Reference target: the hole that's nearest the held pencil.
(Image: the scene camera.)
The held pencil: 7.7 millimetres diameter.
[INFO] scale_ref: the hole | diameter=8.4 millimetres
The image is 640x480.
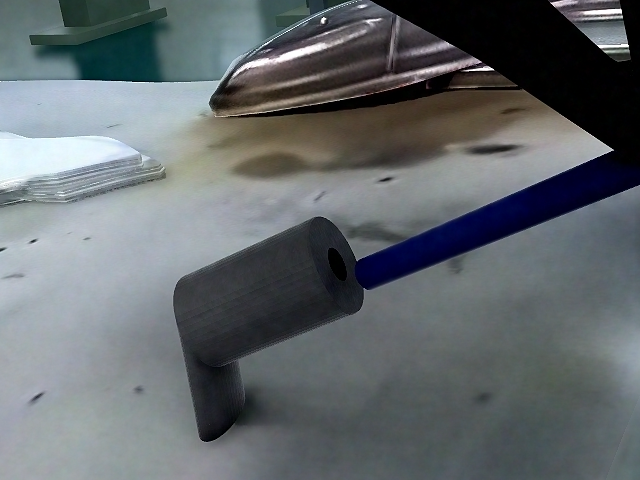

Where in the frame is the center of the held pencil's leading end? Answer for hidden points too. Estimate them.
[360, 276]
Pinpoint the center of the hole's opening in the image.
[337, 264]
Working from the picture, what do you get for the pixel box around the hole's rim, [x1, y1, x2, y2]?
[327, 247, 346, 280]
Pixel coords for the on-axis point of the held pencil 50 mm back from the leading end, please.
[540, 202]
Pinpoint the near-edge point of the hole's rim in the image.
[330, 266]
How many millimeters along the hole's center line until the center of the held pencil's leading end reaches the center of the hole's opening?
5 mm
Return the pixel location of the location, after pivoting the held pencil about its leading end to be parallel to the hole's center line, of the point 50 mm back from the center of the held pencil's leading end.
[565, 192]
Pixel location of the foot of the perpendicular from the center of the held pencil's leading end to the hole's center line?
[355, 256]
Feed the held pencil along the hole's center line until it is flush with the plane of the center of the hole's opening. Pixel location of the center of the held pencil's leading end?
[342, 284]
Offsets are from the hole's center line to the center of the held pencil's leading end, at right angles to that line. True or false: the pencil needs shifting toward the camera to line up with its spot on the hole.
False
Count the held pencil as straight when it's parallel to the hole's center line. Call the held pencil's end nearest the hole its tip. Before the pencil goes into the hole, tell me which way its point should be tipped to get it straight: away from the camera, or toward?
Toward
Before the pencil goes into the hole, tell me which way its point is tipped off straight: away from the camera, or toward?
Away
